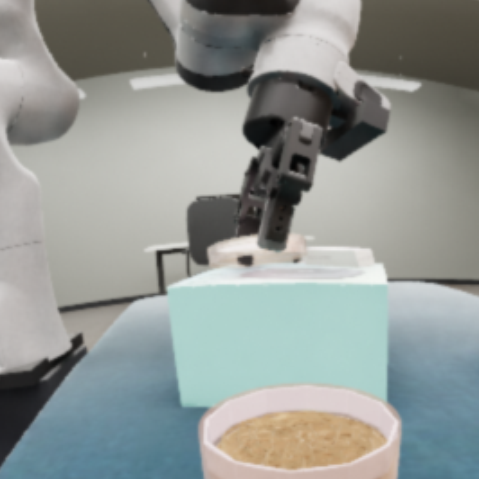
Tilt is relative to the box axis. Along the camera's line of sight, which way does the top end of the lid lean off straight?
Away from the camera

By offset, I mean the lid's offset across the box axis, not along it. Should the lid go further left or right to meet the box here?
right

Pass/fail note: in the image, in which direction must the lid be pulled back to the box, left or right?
Right

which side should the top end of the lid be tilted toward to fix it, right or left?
right

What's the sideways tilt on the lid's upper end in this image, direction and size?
Left, 4°
